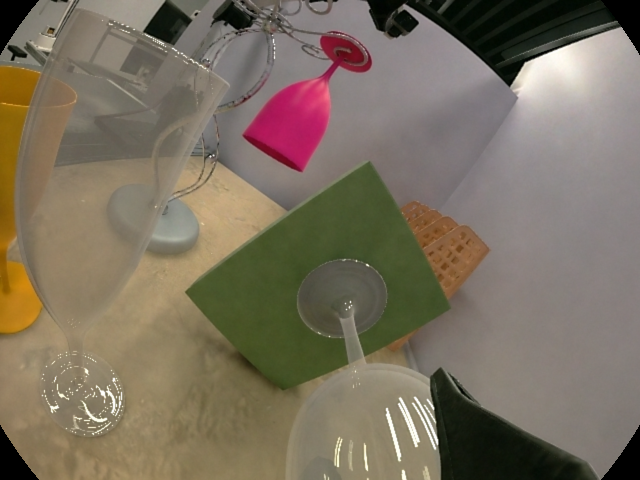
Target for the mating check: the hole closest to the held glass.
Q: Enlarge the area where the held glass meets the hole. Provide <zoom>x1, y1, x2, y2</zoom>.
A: <zoom>120, 100, 500, 480</zoom>
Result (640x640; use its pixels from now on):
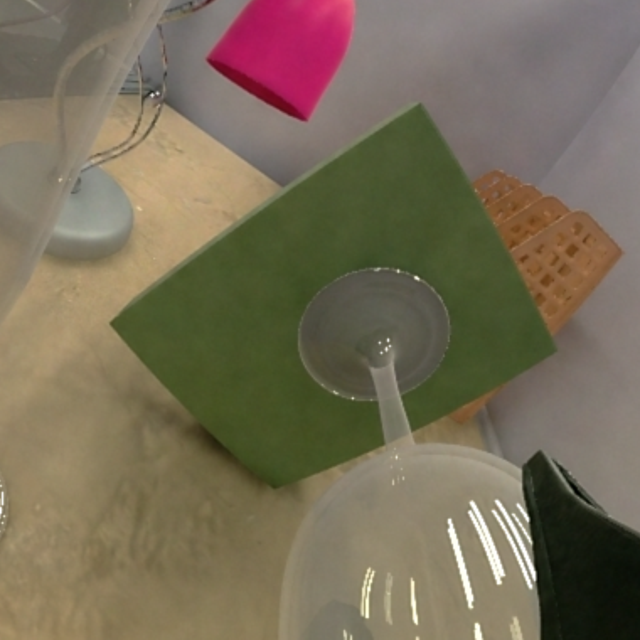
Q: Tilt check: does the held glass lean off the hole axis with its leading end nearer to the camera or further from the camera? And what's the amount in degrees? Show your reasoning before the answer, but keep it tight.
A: Leading end at [374, 338]
50 mm back along its center line: [391, 407]
If it were straight, that would be at [380, 410]
The difference has a component of 1.4 px nearer to the camera
At about 2.06 px/mm, that's 1.4 / 2.06 = 0.7 mm
Its tail end leans asin(0.7 / 50) = 1° that way, so its leading end points further from the camera
So: 1° further
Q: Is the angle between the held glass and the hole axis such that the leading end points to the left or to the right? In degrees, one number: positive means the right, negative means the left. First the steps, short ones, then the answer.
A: Leading end at [374, 338]
50 mm back along its center line: [391, 407]
If it were straight, that would be at [380, 410]
The difference has a component of 11.1 px to the right
At about 2.82 px/mm, that's 11.1 / 2.82 = 3.9 mm
Its tail end leans asin(3.9 / 50) = 4° that way, so its leading end points to the left
So: -4
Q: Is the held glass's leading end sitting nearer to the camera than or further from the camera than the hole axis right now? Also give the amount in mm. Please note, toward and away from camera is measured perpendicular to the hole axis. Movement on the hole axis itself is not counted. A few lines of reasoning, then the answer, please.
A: Leading end at [374, 338], hole at [376, 338]
Gap along the axis ≈ 6.4 mm
Pushed straight in, it lands at [374, 331]
Its miss has a component of 7.1 px nearer to the camera
Scale that way ≈ 1.8 px/mm
Offset = 7.1 / 1.8 = 3.9 mm
So: 3.9 mm nearer
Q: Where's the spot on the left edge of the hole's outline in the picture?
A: [302, 344]
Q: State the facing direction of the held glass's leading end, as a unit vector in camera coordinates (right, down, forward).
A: [-0.04, -0.29, 0.96]
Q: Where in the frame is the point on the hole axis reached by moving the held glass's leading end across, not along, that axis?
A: [377, 345]
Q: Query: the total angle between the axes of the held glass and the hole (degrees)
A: 5
